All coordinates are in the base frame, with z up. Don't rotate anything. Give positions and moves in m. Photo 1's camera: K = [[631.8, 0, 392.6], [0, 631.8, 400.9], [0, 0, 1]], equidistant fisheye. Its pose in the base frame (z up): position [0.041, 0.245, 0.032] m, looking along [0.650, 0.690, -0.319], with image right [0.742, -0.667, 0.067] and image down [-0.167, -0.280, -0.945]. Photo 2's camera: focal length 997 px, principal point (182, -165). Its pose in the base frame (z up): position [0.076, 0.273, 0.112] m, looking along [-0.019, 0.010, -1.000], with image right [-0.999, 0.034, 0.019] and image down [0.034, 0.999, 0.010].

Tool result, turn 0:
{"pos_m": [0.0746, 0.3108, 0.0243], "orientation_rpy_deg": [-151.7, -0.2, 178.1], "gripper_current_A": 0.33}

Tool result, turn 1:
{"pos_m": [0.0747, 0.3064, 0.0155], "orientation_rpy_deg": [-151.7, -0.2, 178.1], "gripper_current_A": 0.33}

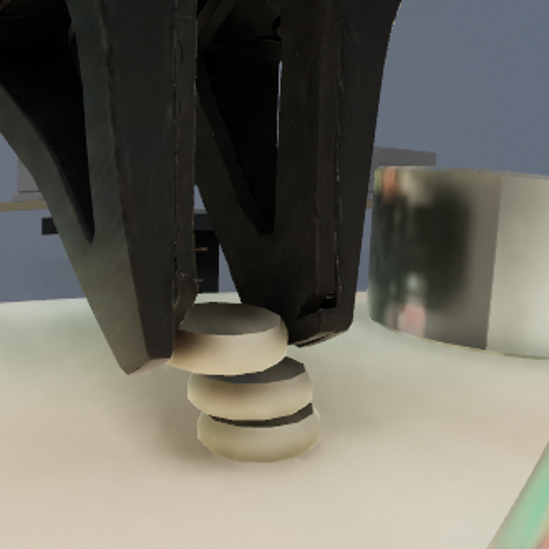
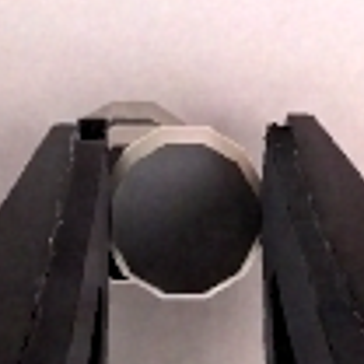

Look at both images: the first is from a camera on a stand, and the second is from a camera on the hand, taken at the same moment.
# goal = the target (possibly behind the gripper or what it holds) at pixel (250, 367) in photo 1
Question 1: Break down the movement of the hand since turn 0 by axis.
[0.0001, -0.0044, -0.0088]
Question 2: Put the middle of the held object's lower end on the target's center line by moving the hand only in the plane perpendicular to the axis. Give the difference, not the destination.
[0.0051, 0.0017, 0.0000]
